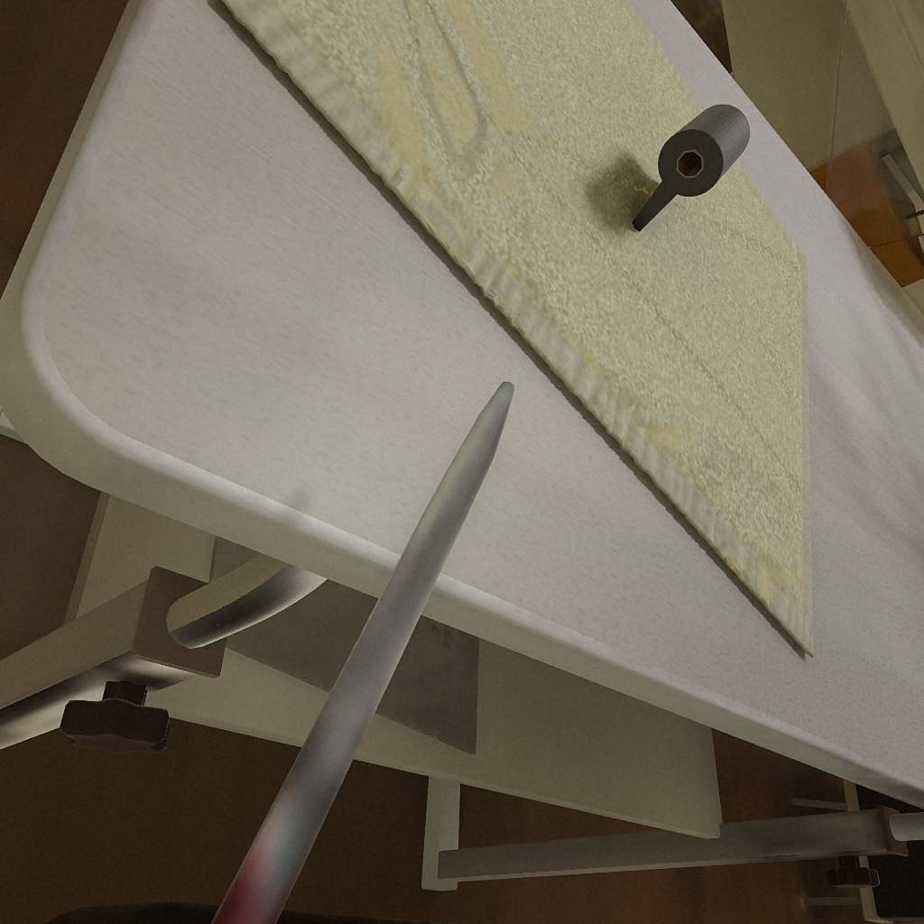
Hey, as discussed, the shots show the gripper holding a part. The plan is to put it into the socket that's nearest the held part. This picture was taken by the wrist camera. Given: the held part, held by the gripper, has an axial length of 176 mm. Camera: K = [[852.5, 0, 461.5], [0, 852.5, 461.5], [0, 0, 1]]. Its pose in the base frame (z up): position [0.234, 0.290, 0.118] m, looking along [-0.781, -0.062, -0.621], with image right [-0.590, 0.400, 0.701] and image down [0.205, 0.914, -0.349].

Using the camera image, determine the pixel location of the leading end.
(508, 385)
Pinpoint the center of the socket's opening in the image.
(689, 164)
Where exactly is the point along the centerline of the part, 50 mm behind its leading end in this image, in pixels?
(396, 603)
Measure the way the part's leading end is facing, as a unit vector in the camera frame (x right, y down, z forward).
[0.35, -0.67, 0.66]
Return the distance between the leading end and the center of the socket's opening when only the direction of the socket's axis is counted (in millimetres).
165.0 mm
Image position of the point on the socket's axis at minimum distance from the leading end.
(479, 366)
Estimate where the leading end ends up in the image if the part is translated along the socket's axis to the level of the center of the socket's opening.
(706, 174)
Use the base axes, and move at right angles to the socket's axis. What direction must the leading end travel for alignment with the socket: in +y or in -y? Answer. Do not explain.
-y
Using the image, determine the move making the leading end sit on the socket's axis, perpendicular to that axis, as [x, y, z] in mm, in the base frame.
[1.8, -5.4, -2.8]
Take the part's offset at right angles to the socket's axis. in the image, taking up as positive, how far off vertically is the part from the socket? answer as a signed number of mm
-2.6 mm
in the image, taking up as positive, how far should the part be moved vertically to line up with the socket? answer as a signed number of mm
+2.6 mm
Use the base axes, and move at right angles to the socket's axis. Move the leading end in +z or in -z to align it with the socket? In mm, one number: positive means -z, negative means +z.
2.8
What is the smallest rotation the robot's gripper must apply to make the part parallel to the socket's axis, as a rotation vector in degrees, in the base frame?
[1, -4, -12]
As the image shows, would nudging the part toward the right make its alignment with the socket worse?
Yes
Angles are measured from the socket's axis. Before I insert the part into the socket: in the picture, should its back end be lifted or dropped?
Lifted
